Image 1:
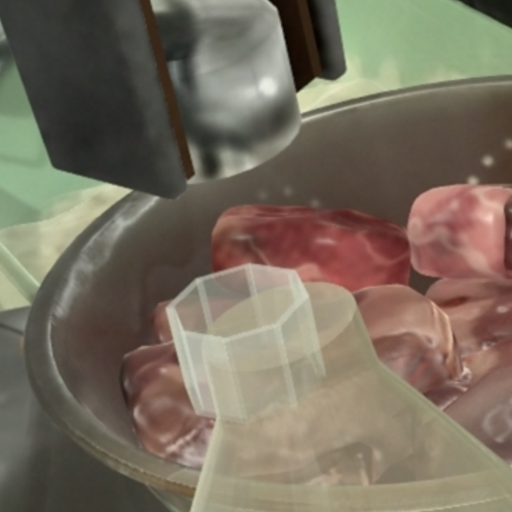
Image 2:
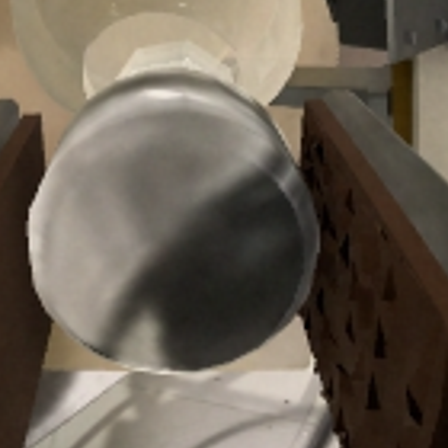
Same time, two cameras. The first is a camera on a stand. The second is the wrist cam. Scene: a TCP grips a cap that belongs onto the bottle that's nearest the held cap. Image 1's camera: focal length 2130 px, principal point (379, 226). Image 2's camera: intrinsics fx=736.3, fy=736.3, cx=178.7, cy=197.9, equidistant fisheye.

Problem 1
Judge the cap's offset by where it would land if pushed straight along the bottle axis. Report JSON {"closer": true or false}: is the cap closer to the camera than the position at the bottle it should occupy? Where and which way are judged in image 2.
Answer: {"closer": true}

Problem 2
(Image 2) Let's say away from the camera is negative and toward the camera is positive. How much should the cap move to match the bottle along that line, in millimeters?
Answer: -3.4 mm
